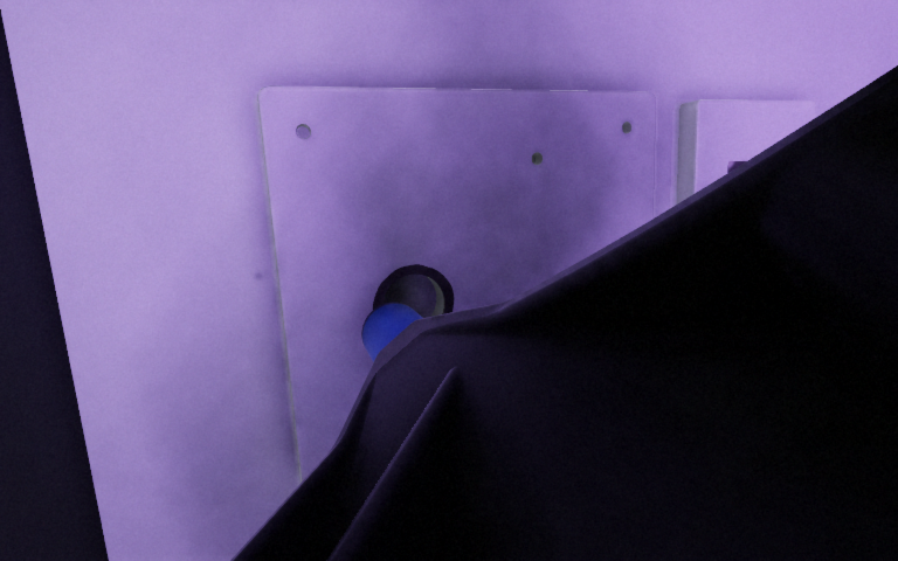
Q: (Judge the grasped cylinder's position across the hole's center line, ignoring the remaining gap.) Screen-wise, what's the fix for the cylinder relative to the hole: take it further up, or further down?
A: Take it further up on the screen.

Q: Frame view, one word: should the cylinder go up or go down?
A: up

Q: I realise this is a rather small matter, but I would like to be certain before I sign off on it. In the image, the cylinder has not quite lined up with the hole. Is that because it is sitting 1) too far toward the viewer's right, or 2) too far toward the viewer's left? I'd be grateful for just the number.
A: 2

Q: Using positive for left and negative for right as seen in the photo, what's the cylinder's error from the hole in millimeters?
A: +6.1 mm

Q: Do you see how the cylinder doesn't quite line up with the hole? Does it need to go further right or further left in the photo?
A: It needs to go further right.
